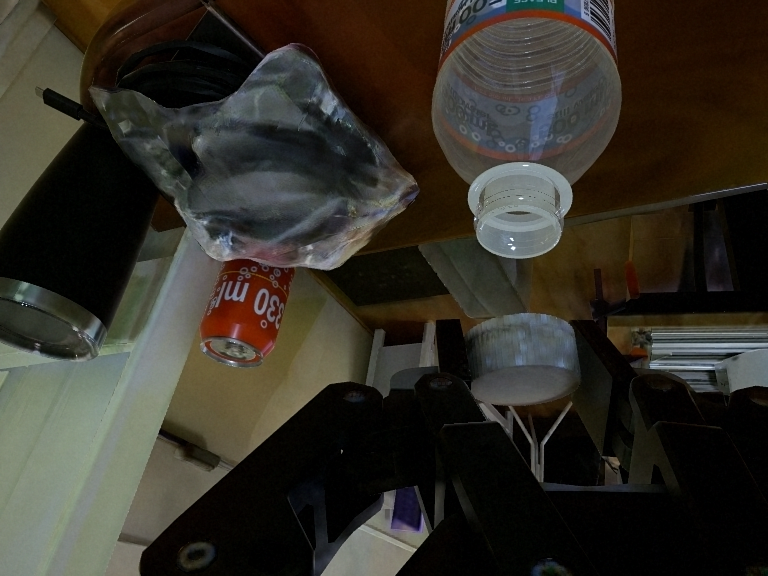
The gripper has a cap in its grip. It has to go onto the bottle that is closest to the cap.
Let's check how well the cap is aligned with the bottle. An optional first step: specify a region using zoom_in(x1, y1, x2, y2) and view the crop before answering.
zoom_in(330, 140, 650, 460)
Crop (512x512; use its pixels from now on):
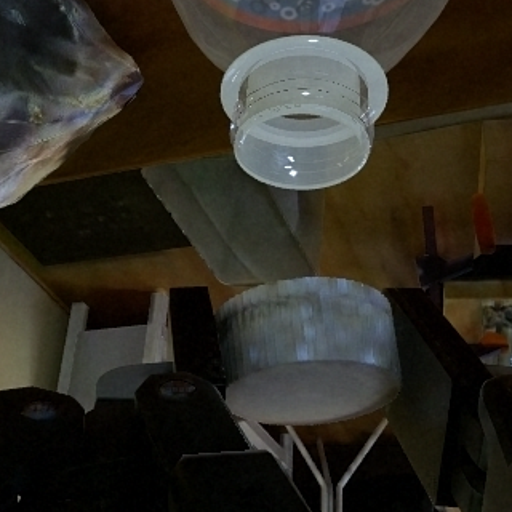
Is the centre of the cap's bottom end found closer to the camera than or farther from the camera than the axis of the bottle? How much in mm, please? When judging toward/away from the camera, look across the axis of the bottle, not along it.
farther, 3.9 mm
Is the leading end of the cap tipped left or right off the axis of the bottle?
left
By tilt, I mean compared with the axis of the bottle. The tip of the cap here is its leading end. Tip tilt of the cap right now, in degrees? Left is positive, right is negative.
+8.5°
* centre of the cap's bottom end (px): (299, 317)
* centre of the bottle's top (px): (300, 152)
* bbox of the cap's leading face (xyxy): [212, 275, 390, 353]
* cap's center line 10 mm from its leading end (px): (306, 370)
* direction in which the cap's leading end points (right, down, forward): [0.00, -0.85, 0.52]
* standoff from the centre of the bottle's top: 33.0 mm
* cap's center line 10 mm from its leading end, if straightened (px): (297, 370)
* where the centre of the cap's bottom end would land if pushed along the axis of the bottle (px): (305, 164)
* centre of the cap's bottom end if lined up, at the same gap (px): (294, 306)
